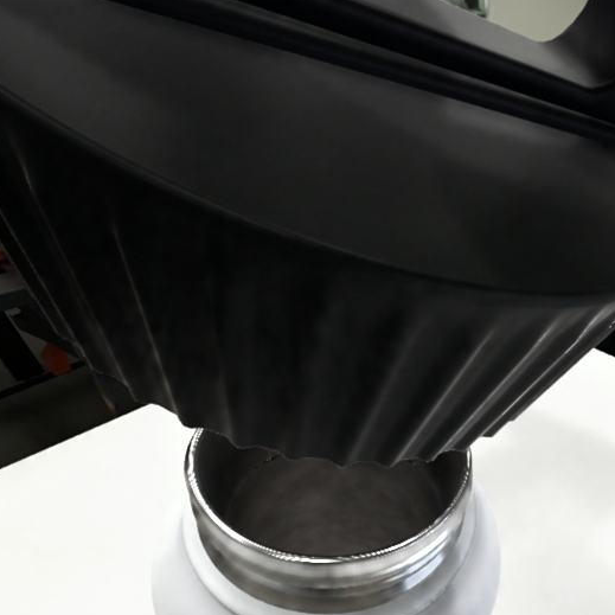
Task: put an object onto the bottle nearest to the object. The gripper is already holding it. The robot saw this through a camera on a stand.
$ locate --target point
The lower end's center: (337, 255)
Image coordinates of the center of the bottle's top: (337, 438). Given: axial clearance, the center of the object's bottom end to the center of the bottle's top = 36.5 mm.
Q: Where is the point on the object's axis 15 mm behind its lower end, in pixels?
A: (361, 132)

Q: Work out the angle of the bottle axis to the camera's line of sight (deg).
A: 46

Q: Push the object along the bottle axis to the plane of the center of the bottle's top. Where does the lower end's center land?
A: (339, 439)

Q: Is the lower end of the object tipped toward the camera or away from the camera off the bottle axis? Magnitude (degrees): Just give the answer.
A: 14° away

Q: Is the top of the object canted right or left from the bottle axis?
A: right
